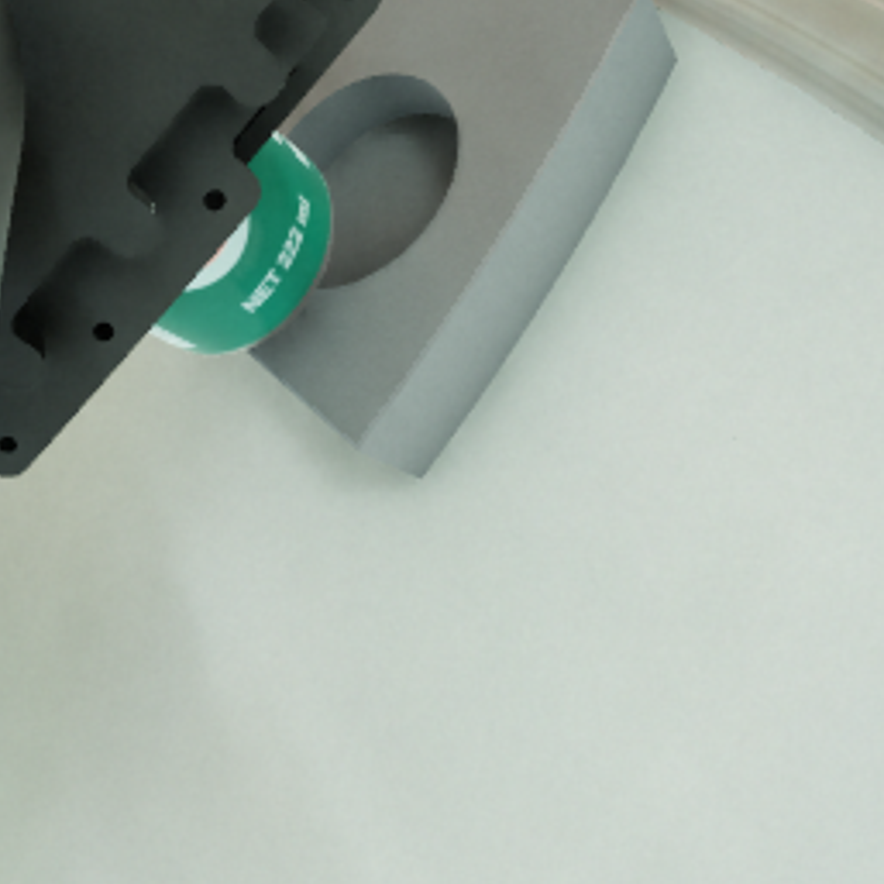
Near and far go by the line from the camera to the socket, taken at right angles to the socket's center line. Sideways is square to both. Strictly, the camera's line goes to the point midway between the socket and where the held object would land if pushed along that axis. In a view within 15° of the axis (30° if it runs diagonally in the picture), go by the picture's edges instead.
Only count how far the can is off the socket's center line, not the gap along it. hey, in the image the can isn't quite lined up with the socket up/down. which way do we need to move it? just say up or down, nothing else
up
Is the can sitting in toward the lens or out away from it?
out
